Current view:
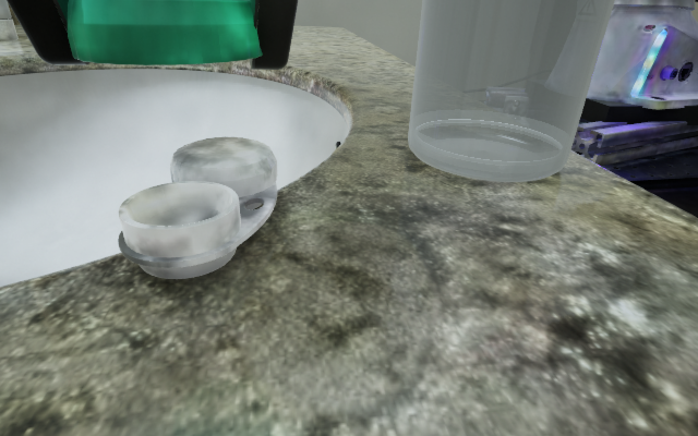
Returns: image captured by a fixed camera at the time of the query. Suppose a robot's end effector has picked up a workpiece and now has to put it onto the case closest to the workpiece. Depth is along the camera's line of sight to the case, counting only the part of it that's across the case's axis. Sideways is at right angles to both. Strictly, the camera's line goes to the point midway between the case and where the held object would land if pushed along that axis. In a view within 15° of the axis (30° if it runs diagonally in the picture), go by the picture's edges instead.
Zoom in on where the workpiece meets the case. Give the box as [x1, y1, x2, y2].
[0, 0, 420, 420]
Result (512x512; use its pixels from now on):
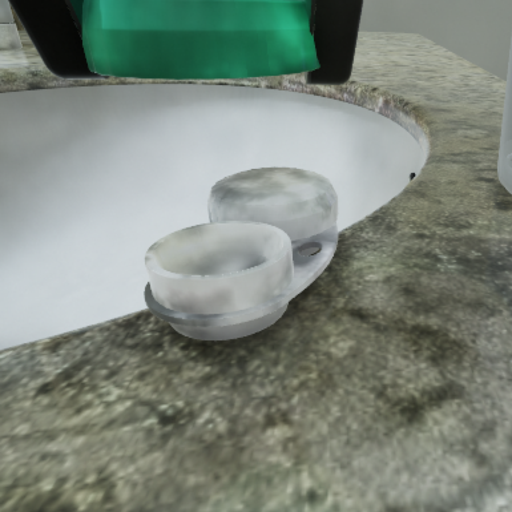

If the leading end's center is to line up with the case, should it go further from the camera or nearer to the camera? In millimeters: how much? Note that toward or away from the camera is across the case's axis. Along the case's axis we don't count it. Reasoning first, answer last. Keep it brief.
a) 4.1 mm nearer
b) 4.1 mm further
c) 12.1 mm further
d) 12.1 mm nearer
Leading end at (213, 67), case at (220, 246)
Gap along the axis ≈ 34.6 mm
Pushed straight on, it lands at (242, 271)
Its miss has a component of 27.9 px nearer to the camera
Scale that way ≈ 2.31 px/mm
Offset = 27.9 / 2.31 = 12.1 mm
Answer: c

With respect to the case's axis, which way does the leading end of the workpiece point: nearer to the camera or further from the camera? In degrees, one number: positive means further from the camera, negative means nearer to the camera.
-2
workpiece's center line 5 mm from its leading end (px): (208, 30)
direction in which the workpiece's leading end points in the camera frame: [-0.01, 0.90, 0.44]
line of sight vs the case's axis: 66°
